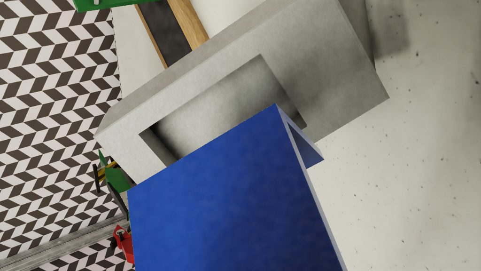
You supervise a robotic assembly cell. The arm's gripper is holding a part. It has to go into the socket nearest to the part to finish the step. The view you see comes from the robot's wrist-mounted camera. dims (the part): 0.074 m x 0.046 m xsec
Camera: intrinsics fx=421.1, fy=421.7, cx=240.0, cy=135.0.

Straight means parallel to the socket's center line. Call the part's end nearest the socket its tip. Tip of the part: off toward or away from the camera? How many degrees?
Toward, 28°
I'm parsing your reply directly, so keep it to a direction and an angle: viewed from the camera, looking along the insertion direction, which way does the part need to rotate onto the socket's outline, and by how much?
clockwise 3°
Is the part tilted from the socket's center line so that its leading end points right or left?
left
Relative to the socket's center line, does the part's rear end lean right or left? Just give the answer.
right
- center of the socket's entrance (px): [223, 130]
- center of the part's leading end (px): [226, 169]
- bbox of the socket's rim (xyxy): [137, 53, 307, 196]
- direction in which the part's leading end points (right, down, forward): [-0.25, -0.78, 0.58]
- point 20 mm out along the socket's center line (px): [225, 147]
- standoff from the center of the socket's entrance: 40.4 mm
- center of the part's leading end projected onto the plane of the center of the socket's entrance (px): [223, 130]
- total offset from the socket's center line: 0.1 mm
